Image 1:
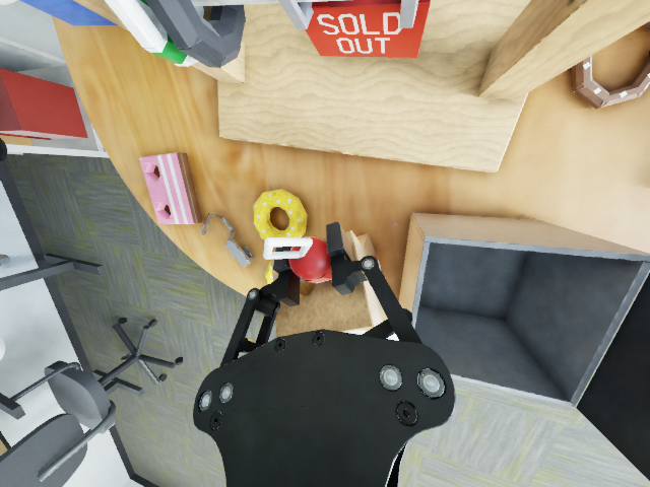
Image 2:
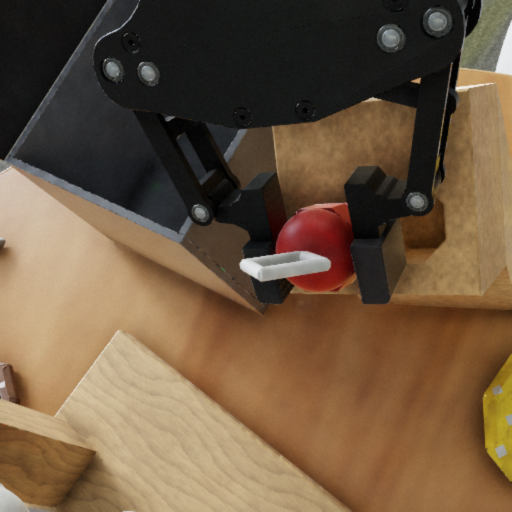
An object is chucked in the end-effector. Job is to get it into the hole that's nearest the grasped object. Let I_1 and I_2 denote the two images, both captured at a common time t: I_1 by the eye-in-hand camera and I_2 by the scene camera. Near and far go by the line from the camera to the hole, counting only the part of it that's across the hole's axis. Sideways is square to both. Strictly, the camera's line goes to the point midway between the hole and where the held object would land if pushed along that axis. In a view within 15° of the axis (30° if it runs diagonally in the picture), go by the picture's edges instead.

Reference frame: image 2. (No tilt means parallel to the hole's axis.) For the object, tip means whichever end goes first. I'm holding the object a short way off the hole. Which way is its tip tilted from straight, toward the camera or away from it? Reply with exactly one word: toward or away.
away
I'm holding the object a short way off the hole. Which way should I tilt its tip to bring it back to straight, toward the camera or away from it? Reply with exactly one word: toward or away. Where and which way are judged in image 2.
toward
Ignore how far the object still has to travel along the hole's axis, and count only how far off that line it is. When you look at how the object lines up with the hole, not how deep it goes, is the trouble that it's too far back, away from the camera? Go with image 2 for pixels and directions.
Yes
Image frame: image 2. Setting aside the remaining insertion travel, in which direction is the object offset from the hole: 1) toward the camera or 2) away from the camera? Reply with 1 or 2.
2
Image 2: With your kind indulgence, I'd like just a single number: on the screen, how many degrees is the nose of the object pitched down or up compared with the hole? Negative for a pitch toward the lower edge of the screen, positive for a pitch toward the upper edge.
-2°
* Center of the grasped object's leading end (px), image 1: (321, 262)
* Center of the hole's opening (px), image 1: (300, 277)
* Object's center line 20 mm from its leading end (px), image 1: (304, 255)
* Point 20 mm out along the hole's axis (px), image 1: (282, 271)
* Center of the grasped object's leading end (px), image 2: (334, 243)
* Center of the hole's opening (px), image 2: (402, 222)
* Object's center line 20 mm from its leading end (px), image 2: (307, 254)
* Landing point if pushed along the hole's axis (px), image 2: (344, 237)
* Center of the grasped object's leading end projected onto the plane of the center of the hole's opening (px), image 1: (325, 264)
